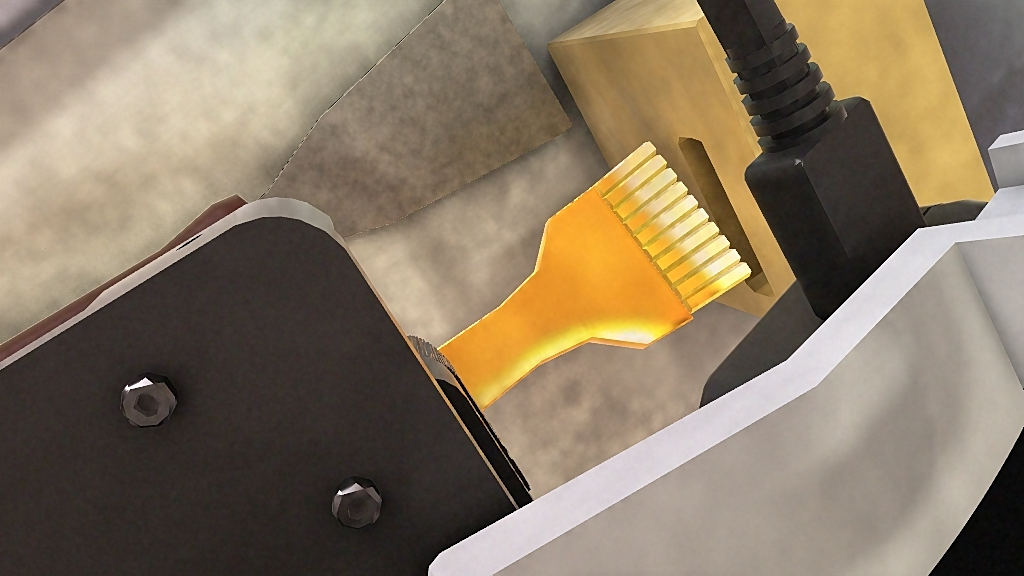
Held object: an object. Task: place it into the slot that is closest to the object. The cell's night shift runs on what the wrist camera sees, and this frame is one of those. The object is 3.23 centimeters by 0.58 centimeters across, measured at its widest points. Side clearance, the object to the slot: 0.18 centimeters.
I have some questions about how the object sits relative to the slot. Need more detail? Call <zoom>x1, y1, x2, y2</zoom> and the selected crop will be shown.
<zoom>350, 0, 800, 450</zoom>
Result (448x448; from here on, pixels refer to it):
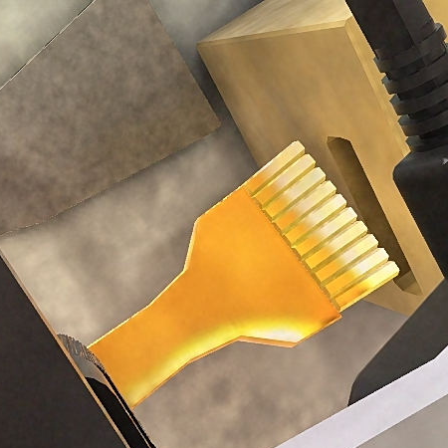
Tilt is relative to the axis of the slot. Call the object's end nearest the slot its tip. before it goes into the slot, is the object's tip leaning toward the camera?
no
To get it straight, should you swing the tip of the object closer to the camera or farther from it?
closer
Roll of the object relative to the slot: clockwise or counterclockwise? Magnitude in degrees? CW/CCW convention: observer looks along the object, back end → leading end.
counterclockwise, 25.6°
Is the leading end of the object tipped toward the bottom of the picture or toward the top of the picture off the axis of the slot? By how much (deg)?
up, 1.5°
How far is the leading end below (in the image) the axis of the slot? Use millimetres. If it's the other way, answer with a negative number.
-4.7
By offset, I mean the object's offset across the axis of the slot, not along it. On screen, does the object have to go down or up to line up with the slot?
Down
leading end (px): (344, 208)
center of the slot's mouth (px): (374, 217)
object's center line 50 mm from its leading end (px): (137, 360)
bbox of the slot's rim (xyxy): [327, 136, 422, 295]
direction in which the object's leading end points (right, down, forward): [0.79, -0.56, 0.25]
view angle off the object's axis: 64.1°
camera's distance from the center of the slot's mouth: 18.8 cm
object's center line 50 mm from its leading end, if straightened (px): (131, 356)
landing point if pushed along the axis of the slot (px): (359, 198)
